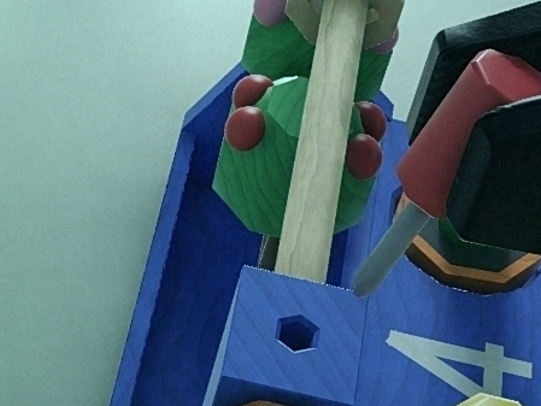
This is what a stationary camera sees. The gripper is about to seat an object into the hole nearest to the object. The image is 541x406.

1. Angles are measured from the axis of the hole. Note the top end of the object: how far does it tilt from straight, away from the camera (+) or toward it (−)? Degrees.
9.4°
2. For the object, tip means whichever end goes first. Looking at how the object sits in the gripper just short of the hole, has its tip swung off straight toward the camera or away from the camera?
Its tip has swung 9.4° toward the camera.
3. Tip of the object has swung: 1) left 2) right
1
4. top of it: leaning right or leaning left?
right
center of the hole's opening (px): (297, 333)
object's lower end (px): (357, 293)
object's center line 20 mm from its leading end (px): (419, 209)
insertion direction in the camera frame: [-0.23, 0.66, 0.71]
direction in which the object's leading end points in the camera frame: [-0.47, 0.67, 0.58]
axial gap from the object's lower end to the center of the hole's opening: 13.0 mm
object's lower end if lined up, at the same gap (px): (314, 283)
